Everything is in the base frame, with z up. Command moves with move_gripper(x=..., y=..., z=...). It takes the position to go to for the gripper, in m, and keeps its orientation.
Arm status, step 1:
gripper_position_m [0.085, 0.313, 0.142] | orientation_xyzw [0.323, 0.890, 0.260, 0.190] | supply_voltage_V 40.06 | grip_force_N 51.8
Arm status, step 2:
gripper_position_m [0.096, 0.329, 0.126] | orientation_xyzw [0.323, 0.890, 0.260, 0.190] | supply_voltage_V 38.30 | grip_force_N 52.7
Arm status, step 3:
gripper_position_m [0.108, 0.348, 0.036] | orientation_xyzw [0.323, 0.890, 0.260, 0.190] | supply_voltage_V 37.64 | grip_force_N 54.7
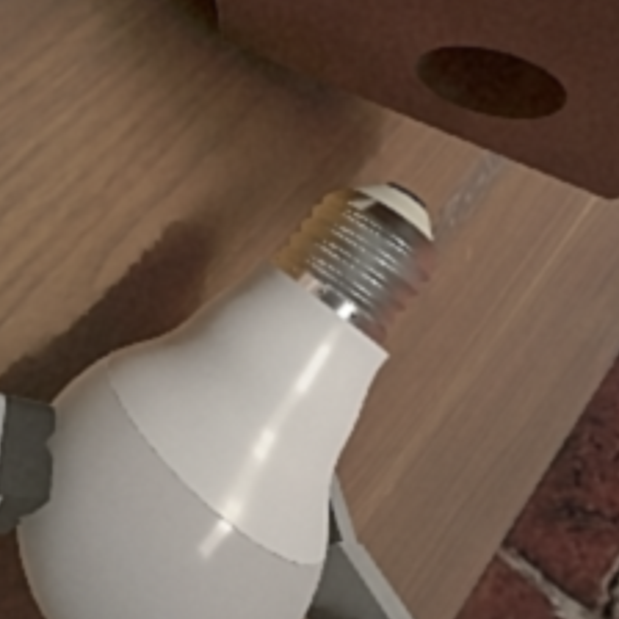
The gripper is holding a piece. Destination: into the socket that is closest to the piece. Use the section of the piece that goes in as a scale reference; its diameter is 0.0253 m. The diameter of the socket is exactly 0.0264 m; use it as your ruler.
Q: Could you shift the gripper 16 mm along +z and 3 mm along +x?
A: move_gripper(x=0.111, y=0.348, z=0.052)
